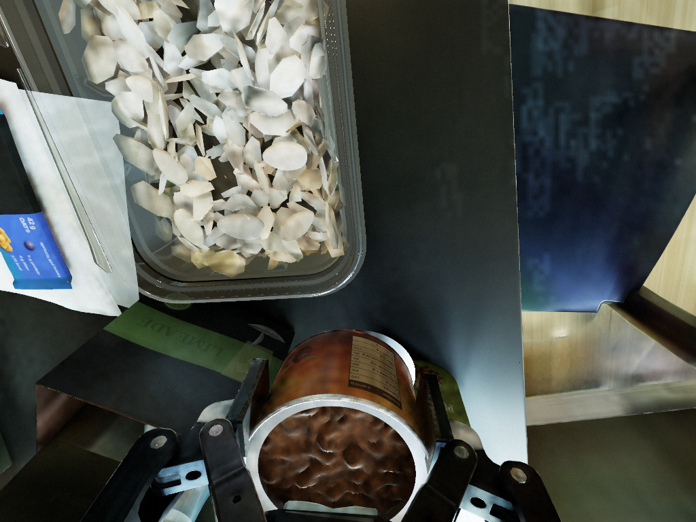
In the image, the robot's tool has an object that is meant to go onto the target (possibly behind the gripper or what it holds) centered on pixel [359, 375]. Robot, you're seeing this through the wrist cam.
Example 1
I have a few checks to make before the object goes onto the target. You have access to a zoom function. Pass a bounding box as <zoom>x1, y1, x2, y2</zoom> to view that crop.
<zoom>180, 240, 440, 500</zoom>
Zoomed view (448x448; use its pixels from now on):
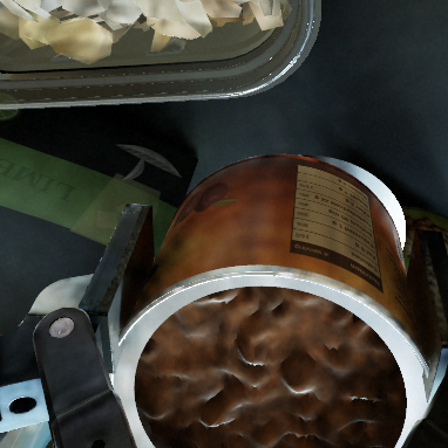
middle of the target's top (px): [309, 233]
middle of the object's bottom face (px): [283, 261]
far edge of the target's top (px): [304, 300]
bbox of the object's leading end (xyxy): [167, 153, 402, 358]
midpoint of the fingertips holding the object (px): [283, 218]
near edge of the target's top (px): [315, 155]
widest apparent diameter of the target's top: 190 px
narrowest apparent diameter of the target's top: 144 px
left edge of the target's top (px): [214, 225]
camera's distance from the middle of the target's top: 22.3 cm
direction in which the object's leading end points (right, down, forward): [0.05, -0.25, 0.97]
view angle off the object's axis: 37°
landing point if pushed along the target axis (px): [285, 235]
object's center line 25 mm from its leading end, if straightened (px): [277, 323]

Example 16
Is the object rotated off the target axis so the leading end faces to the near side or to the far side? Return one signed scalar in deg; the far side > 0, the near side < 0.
10

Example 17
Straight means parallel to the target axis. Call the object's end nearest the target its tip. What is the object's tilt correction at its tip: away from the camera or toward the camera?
The tip needs 10° toward the camera.

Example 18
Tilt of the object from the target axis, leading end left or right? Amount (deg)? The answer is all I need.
0°

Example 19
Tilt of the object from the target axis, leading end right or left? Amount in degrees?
0°
